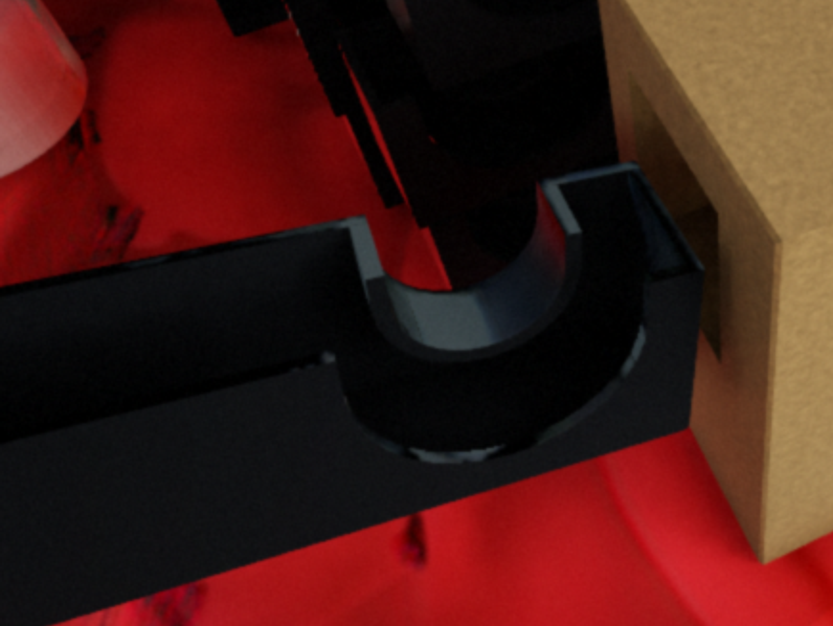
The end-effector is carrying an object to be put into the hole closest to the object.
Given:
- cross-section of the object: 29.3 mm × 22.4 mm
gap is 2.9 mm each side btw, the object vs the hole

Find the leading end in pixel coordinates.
(662, 296)

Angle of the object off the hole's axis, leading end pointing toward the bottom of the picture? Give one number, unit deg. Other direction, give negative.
7

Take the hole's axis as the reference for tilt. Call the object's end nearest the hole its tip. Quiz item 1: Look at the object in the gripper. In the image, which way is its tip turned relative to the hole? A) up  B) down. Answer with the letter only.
B

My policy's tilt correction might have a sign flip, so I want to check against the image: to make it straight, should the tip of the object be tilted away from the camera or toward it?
The tip should be tilted toward the camera.

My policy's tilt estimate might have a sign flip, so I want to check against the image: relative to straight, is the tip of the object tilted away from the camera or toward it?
The tip is tilted away from the camera.

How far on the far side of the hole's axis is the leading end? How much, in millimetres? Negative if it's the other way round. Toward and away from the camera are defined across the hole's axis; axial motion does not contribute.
-5.0

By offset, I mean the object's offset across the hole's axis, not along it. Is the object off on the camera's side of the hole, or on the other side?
the camera's side

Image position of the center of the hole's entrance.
(676, 222)

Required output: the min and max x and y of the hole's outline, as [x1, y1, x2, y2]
[626, 65, 721, 365]

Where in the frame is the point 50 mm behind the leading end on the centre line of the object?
(259, 399)

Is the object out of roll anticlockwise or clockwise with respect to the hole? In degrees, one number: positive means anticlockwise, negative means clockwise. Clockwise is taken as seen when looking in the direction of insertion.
8

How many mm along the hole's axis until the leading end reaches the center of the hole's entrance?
6.5 mm

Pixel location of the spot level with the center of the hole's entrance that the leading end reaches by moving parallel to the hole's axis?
(707, 279)

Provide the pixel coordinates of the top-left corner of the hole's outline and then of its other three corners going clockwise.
(626, 65), (718, 213), (721, 365), (645, 228)

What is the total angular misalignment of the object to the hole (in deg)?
10°
